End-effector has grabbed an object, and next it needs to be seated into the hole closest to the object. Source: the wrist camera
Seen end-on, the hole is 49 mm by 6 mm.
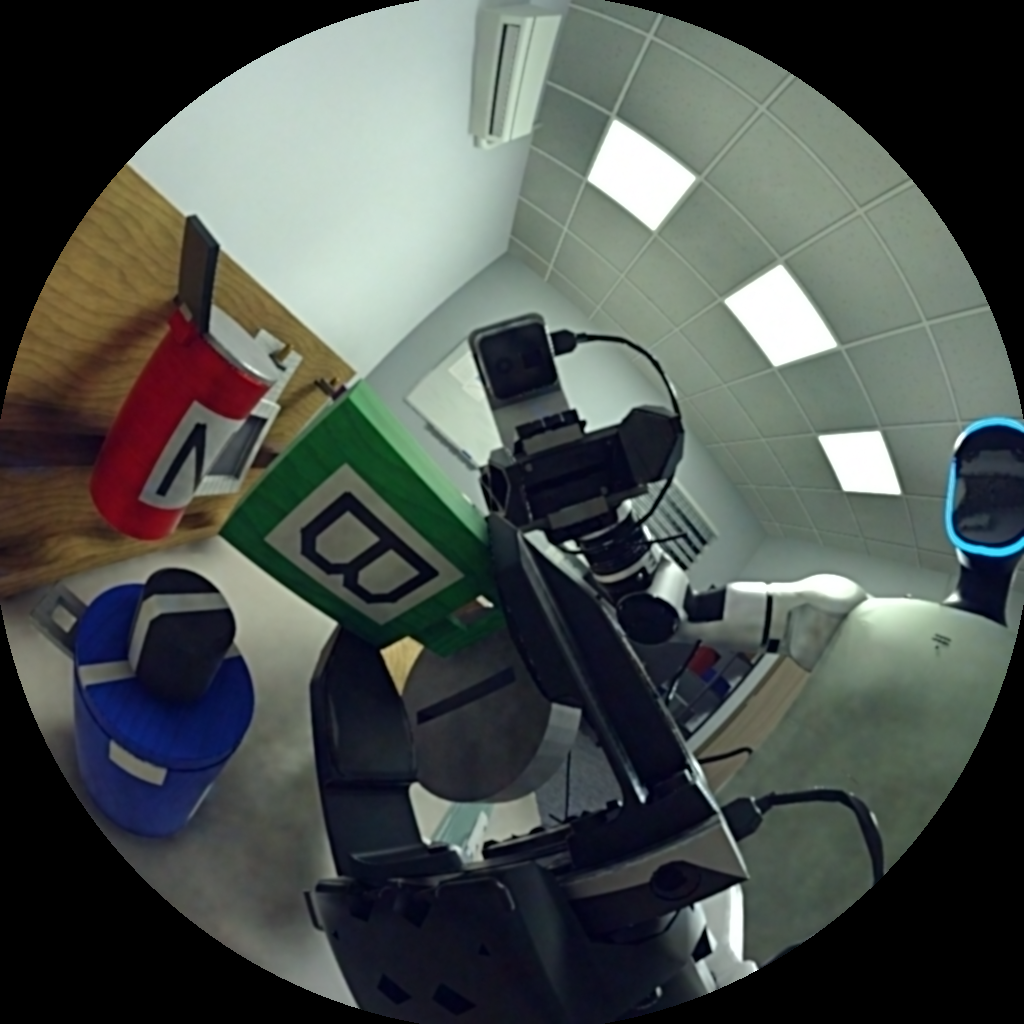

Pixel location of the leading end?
(495, 628)

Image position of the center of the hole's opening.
(460, 699)

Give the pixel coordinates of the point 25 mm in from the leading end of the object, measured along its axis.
(450, 593)

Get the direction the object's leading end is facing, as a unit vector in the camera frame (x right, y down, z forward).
[0.51, 0.63, 0.59]

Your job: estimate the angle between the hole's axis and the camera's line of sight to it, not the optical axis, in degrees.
47°

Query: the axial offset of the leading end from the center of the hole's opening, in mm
6 mm

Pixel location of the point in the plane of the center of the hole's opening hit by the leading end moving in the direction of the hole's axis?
(505, 634)

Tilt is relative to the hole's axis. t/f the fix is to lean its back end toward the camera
false

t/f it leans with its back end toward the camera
true

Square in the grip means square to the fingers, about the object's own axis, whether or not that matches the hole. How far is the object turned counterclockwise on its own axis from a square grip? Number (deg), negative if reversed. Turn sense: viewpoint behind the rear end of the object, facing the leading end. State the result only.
-2

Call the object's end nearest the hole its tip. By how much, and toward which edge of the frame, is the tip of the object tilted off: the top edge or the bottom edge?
4° toward the bottom edge

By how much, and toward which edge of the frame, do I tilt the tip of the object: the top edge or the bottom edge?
4° toward the top edge

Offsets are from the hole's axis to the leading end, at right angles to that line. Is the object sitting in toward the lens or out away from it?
in

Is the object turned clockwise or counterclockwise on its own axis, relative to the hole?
Counterclockwise

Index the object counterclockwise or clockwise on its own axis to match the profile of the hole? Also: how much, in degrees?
Clockwise, 2°
